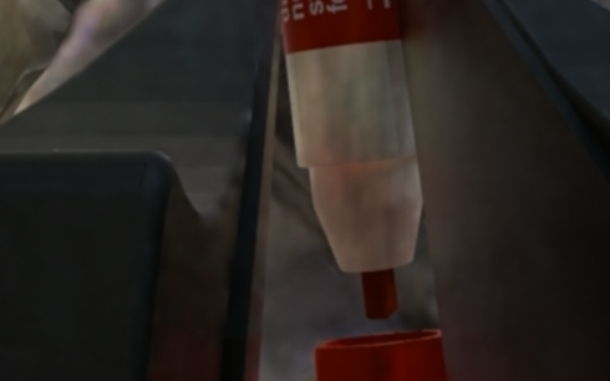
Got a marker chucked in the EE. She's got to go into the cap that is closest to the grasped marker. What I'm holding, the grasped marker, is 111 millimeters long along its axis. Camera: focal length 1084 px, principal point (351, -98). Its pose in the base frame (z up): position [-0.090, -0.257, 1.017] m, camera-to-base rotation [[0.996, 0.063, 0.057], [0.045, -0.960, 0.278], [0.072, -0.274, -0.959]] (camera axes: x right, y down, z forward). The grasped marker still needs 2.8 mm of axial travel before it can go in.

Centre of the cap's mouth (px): (382, 339)
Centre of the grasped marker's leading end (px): (382, 315)
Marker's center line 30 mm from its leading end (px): (353, 71)
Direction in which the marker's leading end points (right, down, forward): [0.12, 0.98, -0.17]
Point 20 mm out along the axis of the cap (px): (366, 173)
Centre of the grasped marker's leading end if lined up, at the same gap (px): (379, 315)
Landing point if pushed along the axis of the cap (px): (385, 339)
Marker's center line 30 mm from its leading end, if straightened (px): (359, 73)

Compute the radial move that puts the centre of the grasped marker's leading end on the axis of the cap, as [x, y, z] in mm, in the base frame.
[-0.2, -0.1, -1.6]

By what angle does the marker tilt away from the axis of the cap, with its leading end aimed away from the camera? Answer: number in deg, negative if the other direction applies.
+7

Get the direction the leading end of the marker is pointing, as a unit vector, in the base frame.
[0.17, -0.98, -0.09]

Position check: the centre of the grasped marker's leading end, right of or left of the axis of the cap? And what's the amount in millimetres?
Right, 0.4 mm

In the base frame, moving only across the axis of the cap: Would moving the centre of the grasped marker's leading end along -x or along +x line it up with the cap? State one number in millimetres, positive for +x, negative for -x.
-0.2

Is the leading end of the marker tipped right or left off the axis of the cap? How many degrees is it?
Right, 1°

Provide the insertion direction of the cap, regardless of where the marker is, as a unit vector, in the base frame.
[0.14, -0.99, 0.03]
